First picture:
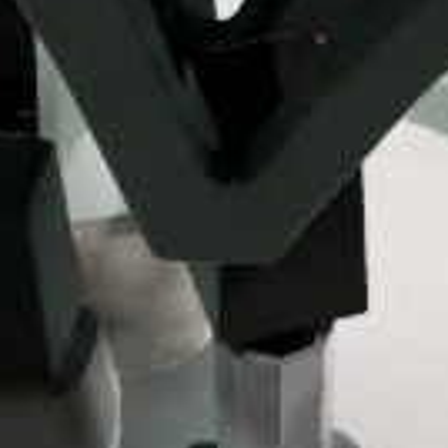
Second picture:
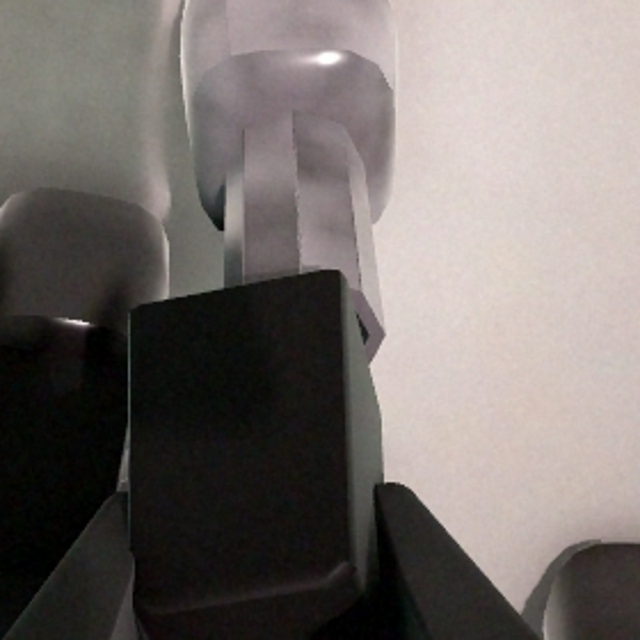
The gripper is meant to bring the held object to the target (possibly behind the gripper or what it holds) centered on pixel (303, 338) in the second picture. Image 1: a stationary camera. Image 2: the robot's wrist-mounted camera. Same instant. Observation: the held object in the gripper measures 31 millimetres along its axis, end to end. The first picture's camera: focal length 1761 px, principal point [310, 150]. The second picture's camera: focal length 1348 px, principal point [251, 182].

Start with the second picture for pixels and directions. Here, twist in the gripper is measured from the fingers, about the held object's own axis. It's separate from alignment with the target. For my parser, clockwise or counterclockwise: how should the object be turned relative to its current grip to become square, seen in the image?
clockwise
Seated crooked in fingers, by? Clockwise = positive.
-12°
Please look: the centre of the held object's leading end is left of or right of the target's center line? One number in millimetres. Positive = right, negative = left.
-4.2
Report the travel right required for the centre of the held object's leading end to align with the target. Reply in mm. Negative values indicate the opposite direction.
4.2
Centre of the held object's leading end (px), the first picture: [272, 275]
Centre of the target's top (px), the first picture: [274, 322]
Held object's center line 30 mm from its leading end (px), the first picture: [272, 83]
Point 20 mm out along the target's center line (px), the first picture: [275, 200]
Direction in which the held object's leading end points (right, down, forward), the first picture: [-0.01, 0.77, 0.64]
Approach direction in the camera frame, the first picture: [-0.01, 0.77, 0.64]
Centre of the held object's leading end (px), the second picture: [258, 368]
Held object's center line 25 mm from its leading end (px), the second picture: [262, 594]
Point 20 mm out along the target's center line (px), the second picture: [312, 502]
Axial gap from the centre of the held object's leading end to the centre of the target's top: 4.0 mm
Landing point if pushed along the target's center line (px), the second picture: [258, 338]
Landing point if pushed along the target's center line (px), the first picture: [272, 298]
